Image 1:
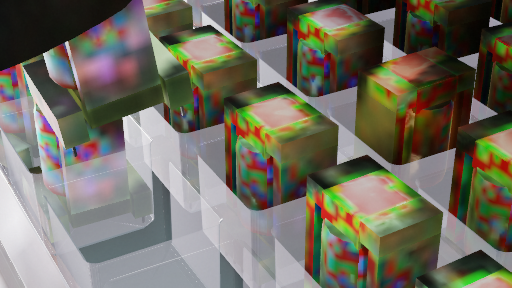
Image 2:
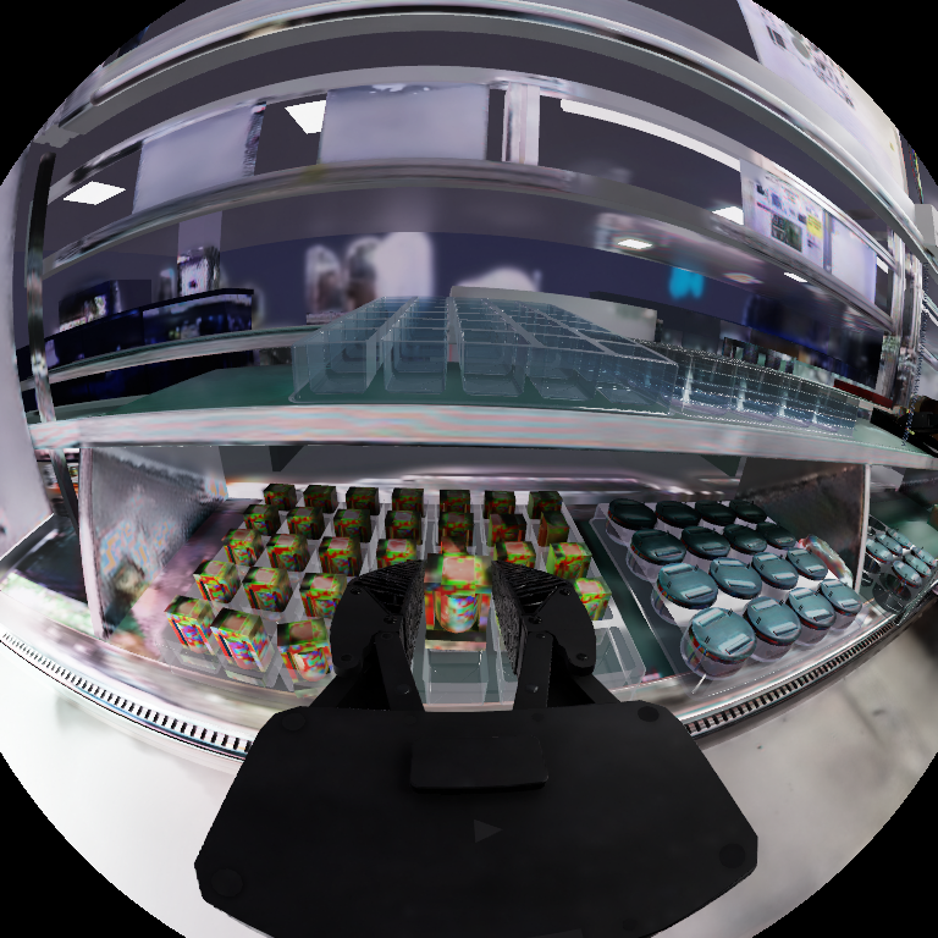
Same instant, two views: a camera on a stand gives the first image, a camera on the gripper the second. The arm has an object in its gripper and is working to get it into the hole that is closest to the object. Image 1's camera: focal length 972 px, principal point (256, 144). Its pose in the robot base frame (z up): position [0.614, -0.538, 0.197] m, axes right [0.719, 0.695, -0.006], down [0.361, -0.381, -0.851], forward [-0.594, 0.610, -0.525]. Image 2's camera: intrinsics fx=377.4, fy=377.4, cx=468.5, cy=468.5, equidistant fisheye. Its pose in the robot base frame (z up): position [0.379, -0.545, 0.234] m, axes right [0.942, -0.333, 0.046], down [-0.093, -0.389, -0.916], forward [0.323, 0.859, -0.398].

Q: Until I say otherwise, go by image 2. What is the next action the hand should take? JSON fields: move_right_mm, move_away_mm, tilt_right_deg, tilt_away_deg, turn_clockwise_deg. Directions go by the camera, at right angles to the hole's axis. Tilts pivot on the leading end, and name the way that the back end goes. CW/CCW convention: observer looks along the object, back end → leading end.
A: {"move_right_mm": 0.5, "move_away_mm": 2.2, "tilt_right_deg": 0, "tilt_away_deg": 8, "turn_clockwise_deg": -2}

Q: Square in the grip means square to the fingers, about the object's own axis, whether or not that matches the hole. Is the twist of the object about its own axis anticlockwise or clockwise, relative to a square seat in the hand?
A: clockwise
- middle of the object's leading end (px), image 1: (114, 113)
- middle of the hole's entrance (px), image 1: (131, 205)
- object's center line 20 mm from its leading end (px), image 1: (97, 48)
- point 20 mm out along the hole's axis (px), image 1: (125, 145)
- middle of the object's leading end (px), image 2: (456, 629)
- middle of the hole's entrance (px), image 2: (455, 657)
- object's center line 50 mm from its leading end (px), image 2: (458, 571)
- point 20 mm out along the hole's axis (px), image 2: (456, 637)
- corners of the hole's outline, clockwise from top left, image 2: (425, 633), (485, 634), (490, 682), (422, 682)
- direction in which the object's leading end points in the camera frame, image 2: [-0.05, 0.85, 0.52]
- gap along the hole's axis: 30 mm
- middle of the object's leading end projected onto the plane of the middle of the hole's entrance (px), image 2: (454, 660)
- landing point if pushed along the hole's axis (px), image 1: (123, 206)
